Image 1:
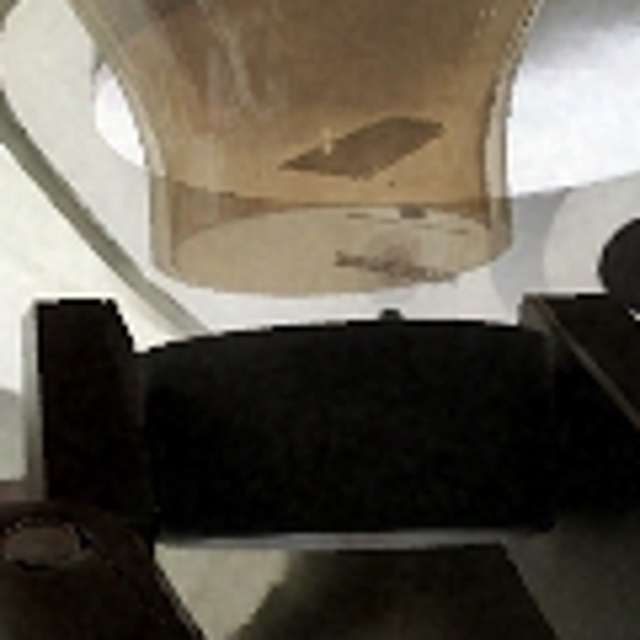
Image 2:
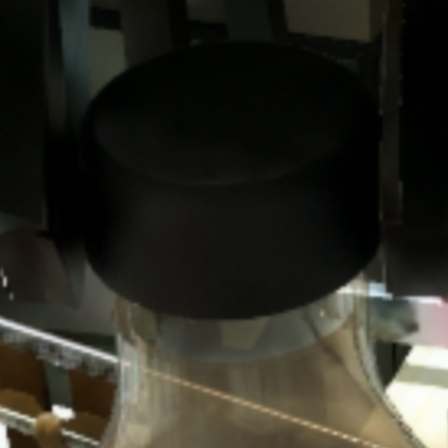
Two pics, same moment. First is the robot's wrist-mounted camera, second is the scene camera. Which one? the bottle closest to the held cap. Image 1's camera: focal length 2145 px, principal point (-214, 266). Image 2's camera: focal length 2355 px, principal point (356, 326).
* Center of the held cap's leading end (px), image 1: (333, 349)
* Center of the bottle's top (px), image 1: (330, 253)
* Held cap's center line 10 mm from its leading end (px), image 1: (342, 485)
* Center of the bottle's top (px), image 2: (242, 300)
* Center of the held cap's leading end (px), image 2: (235, 232)
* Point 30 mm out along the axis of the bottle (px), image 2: (218, 24)
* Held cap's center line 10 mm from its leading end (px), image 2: (229, 146)
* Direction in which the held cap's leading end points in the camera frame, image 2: [0.02, 0.80, 0.60]
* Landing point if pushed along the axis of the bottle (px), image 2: (240, 297)
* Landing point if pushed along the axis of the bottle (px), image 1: (328, 251)
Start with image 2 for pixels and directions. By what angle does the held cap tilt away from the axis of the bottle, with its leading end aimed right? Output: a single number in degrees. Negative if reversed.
-1.2
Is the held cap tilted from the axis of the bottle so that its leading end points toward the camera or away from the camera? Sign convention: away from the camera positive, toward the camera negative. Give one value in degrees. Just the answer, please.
+5.4
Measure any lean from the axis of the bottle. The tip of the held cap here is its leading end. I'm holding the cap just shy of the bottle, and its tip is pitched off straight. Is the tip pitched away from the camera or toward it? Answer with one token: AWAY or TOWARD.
AWAY
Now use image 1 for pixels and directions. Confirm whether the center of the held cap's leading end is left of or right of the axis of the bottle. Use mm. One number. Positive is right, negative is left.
-0.1
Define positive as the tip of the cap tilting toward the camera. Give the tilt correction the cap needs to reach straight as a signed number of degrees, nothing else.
-5.5
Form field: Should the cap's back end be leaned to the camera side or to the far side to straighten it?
The back end should be leaned 5.5° to the camera side.
